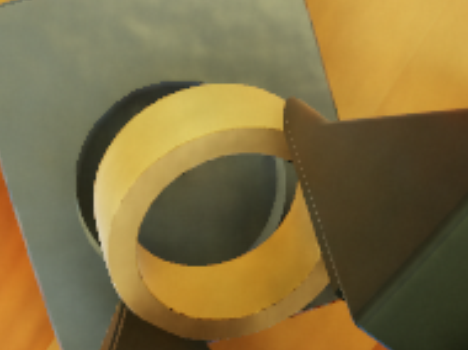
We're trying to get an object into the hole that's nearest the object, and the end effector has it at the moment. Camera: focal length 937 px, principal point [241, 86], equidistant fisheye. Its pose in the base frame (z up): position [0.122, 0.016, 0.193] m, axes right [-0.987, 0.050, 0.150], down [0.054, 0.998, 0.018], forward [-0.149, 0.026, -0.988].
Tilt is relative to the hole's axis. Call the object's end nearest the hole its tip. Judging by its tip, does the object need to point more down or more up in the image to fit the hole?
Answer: down
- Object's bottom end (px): [211, 191]
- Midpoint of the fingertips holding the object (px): [239, 213]
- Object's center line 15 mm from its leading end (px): [234, 240]
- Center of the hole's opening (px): [181, 187]
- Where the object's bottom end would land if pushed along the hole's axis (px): [197, 176]
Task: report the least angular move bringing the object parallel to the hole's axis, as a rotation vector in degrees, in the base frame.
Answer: [24, 6, 0]
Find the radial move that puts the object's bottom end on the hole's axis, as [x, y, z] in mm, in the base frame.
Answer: [3.2, 1.9, 0.0]
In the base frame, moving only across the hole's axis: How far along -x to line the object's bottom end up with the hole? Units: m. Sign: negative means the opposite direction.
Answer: -0.003
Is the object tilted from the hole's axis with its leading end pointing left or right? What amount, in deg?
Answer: Left, 7°
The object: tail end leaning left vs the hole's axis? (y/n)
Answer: No
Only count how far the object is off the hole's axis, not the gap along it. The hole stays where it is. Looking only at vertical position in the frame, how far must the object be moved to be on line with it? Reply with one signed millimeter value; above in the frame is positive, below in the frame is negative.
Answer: -2 mm
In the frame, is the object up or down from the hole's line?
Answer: It's up from the line in the frame.
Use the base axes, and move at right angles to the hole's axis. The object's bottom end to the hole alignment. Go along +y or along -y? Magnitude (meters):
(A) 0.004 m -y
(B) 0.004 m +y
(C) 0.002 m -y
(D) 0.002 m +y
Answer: D
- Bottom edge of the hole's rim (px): [182, 291]
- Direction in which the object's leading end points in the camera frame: [-0.27, -0.41, 0.87]
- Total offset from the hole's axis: 0.004 m
